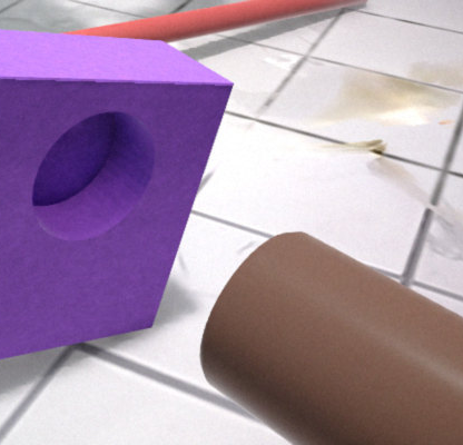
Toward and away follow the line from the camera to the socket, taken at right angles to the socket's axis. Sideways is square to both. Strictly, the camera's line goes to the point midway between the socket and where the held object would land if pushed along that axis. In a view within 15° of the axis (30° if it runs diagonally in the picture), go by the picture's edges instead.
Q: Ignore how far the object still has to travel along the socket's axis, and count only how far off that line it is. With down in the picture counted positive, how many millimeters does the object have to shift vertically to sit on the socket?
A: 2.3 mm
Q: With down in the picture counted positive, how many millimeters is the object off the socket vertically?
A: -2.3 mm
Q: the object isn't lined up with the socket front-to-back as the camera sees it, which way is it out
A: forward, toward the camera
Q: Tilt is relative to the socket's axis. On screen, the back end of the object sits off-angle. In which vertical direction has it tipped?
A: Up
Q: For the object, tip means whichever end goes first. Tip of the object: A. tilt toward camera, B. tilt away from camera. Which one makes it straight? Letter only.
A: B
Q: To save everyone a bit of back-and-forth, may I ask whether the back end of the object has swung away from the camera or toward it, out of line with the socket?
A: Away
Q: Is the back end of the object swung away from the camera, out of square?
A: Yes
